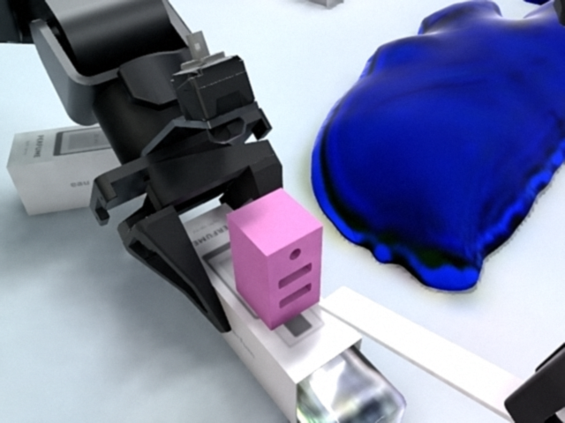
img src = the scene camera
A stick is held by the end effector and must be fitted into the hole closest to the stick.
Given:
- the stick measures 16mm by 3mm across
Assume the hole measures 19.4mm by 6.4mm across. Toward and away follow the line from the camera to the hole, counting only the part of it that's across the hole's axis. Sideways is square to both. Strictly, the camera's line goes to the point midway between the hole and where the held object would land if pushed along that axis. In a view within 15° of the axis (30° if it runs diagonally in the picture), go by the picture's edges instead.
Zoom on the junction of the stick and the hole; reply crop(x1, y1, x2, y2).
crop(200, 183, 440, 423)
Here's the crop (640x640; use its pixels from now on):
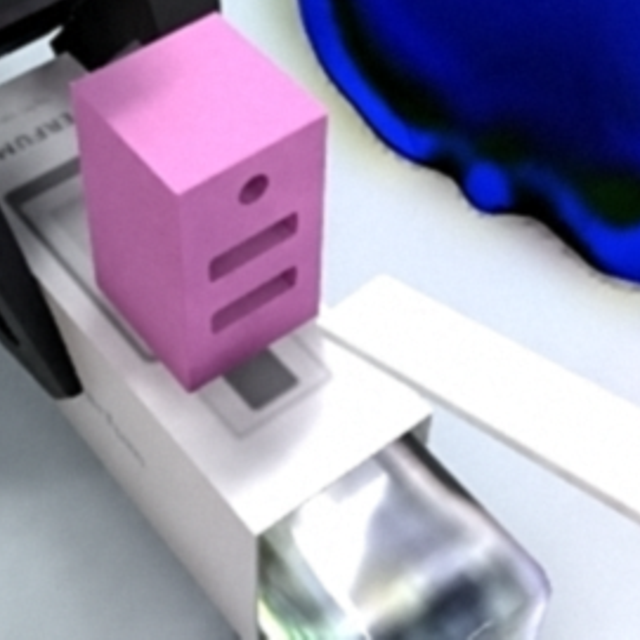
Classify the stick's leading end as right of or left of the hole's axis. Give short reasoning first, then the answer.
Leading end at [350, 303], hole at [254, 246]
Gap along the axis ≈ 19.9 mm
Pushed straight in, it lands at [277, 230]
Its miss has a component of 27.7 px right
Scale that way ≈ 5.73 px/mm
Offset = 27.7 / 5.73 = 4.8 mm
Answer: right
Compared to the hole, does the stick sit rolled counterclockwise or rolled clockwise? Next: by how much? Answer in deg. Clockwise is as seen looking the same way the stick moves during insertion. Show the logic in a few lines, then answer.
Across its leading end, its midline runs from [315, 328] to [384, 279]
Matched to the hole, that would run from [315, 328] to [384, 278]
So it's rolled about 0°
Answer: 0°
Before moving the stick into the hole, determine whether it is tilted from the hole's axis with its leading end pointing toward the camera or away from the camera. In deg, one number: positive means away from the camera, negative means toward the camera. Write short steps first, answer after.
If it were straight, the stick would be seen about 63° from end-on
It's seen about 50° from end-on
Its tail end leans 63 - 50 = 13° toward the camera, so its leading end points away from the camera
Answer: 13
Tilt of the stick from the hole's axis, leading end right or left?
left
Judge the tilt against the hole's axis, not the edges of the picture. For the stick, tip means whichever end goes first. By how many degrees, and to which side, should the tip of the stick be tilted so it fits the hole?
12° to the right
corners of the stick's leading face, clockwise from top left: [313, 321], [382, 272], [385, 286], [316, 335]
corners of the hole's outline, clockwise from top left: [208, 261], [298, 209], [297, 233], [209, 284]
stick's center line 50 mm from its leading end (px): [591, 437]
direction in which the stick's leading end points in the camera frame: [-0.61, -0.26, 0.75]
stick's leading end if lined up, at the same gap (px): [326, 320]
